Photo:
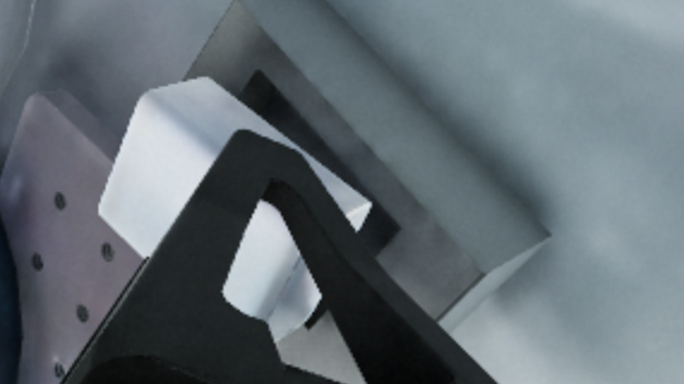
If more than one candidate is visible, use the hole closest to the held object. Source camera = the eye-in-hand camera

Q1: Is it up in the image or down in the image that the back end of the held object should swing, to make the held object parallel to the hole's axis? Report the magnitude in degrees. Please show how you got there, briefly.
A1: Leading end at (259, 194)
10 mm back along its center line: (230, 207)
If it were straight, that would be at (228, 203)
The difference has a component of 4.3 px down in the image
At about 4.9 px/mm, that's 4.3 / 4.9 = 0.9 mm
Its back end leans asin(0.9 / 10) = 5° that way, so its leading end points up in the image
Final answer: up, 5°
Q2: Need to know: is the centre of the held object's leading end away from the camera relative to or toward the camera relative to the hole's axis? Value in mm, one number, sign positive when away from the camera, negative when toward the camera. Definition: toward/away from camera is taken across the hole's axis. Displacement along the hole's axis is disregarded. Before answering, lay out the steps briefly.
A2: Leading end at (259, 194), hole at (283, 197)
Gap along the axis ≈ 4.3 mm
Pushed straight in, it lands at (271, 190)
Its miss has a component of 9.6 px away from the camera
Scale that way ≈ 3.55 px/mm
Offset = 9.6 / 3.55 = 2.7 mm
Final answer: 2.7
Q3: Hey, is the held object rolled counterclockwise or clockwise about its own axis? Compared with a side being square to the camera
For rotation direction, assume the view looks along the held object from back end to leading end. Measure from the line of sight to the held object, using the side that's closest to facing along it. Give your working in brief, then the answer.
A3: Across its leading end, its midline runs from (185, 133) to (340, 262)
Square to the camera, that would run from (215, 98) to (304, 293)
So it's rolled about 32° counterclockwise
Final answer: counterclockwise
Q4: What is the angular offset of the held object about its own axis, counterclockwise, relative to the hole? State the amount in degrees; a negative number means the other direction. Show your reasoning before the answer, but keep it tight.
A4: Across its leading end, its midline runs from (185, 133) to (340, 262)
Matched to the hole, that would run from (192, 120) to (331, 274)
So it's rolled about 10° counterclockwise
Final answer: 10
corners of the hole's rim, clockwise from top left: (259, 65), (401, 228), (308, 331), (185, 172)
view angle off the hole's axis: 39°
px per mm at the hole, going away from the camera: 3.6
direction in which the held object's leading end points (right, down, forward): [0.60, -0.17, 0.78]
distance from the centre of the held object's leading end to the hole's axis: 3.5 mm
